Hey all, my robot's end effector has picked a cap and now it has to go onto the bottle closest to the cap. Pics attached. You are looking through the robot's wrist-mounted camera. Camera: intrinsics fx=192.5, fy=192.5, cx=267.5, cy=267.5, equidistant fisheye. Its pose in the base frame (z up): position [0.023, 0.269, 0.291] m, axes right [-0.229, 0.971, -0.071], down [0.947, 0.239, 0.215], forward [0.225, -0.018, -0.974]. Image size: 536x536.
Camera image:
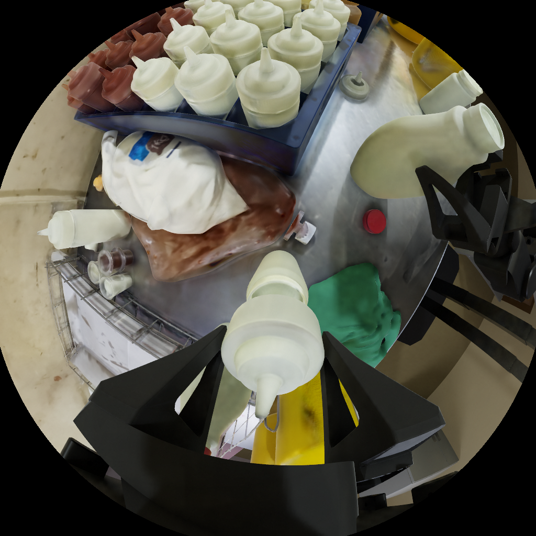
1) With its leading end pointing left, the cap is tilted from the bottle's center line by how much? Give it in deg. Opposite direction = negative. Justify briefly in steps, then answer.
Leading end at (274,333)
50 mm back along its center line: (267,406)
If it were straight, that would be at (268,399)
The difference has a component of 1.1 px left
At about 2.55 px/mm, that's 1.1 / 2.55 = 0.4 mm
Its rear end leans asin(0.4 / 50) = 0° that way
Answer: 0

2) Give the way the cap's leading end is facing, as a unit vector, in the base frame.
[-0.12, -0.01, -0.99]

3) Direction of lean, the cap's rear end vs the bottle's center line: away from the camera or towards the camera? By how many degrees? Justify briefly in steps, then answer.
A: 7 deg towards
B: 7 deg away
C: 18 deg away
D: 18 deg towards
If it were straight, the cap would be seen about 32° from end-on
It's seen about 39° from end-on
Its rear end leans 39 - 32 = 7° away from the camera, so its leading end points towards the camera
Answer: B

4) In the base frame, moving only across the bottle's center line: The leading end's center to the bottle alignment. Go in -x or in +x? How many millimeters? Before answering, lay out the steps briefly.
Move right ≈ 0.1 mm, along [-0.18, 0.98, 0.00]
Move away from the camera ≈ 2.8 mm, along [0.98, 0.18, 0.00]
x: 0.1 × -0.18 + 2.8 × 0.98 = 2.7 mm
Answer: +x, 2.7 mm

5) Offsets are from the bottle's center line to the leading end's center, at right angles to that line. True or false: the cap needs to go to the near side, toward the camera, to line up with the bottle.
False

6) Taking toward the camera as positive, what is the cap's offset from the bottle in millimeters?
2.8 mm

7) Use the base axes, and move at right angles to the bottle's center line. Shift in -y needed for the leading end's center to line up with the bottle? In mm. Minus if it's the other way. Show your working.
Move right ≈ 0.1 mm, along [-0.18, 0.98, 0.00]
Move away from the camera ≈ 2.8 mm, along [0.98, 0.18, 0.00]
y: 0.1 × 0.98 + 2.8 × 0.18 = 0.6 mm
Answer: -0.6
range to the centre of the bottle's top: 15.4 cm
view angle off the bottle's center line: 25 deg
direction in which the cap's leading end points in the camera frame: [0.08, -0.33, 0.94]
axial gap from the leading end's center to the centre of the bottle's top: 39.8 mm
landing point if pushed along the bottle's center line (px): (276,307)
